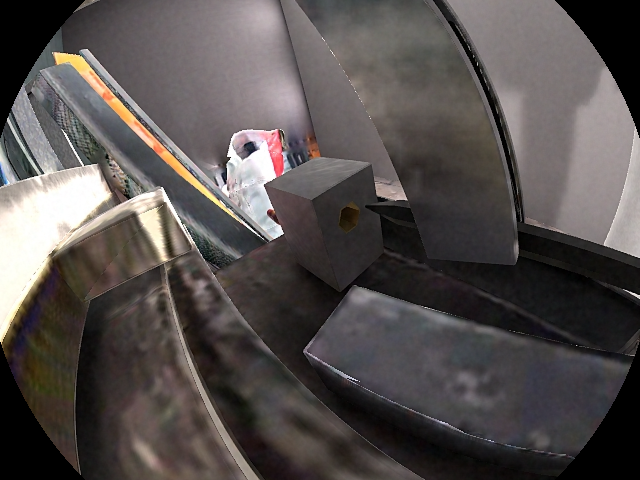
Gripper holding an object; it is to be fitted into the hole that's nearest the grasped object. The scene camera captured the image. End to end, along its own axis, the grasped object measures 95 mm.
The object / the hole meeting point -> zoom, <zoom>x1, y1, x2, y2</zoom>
<zoom>330, 150, 430, 250</zoom>
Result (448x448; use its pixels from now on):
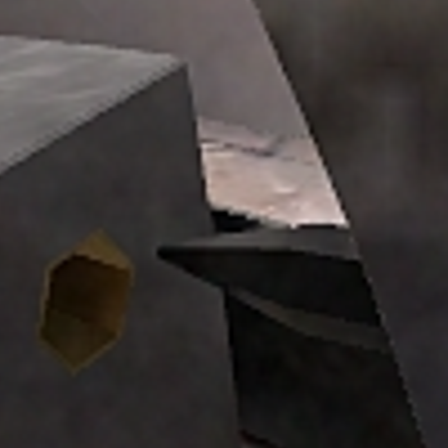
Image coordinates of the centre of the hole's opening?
[87, 302]
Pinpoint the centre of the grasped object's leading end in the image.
[159, 251]
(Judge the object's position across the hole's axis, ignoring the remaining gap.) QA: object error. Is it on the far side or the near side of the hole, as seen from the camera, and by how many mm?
Far side, 2.4 mm
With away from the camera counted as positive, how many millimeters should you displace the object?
-2.4 mm
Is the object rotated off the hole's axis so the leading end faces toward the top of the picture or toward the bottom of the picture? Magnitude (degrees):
down, 6°
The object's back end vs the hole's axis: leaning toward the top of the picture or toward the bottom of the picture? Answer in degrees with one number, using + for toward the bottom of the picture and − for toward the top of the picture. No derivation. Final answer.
-6
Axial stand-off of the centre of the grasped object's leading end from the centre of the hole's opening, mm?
3.3 mm
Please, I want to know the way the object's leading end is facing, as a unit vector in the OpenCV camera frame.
[-0.63, -0.23, 0.75]
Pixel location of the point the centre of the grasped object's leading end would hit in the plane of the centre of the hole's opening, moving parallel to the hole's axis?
[127, 241]
